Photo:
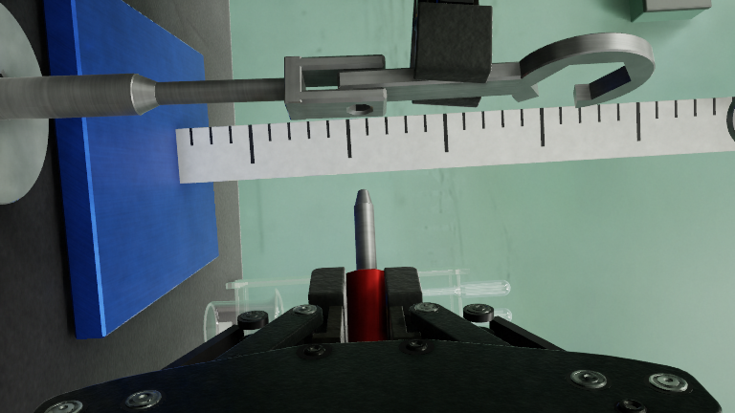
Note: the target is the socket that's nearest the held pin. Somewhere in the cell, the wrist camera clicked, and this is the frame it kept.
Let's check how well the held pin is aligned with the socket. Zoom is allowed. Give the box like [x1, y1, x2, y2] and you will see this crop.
[170, 0, 490, 320]
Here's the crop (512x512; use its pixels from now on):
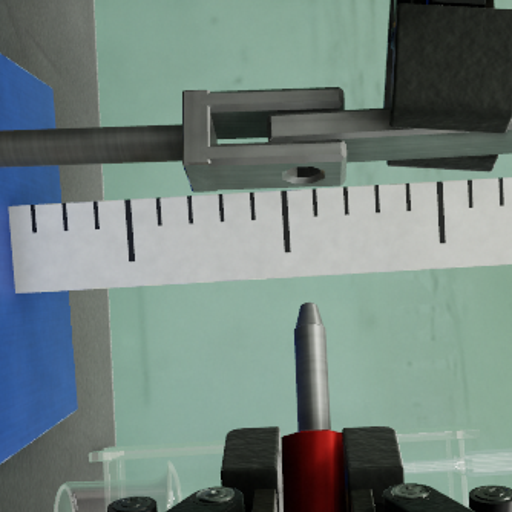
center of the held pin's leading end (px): (308, 304)
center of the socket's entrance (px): (303, 174)
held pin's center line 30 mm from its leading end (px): (317, 492)
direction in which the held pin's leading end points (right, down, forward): [-0.04, -0.94, 0.35]
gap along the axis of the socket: 0.0220 m
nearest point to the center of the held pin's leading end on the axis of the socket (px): (307, 304)
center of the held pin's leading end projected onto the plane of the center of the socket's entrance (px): (304, 175)
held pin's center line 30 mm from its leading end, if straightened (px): (314, 495)

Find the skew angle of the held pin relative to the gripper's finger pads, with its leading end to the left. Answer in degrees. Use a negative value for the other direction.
0.1

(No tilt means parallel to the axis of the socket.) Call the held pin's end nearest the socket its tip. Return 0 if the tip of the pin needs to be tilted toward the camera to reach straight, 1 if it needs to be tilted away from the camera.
0

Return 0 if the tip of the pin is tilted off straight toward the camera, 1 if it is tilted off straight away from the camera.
1
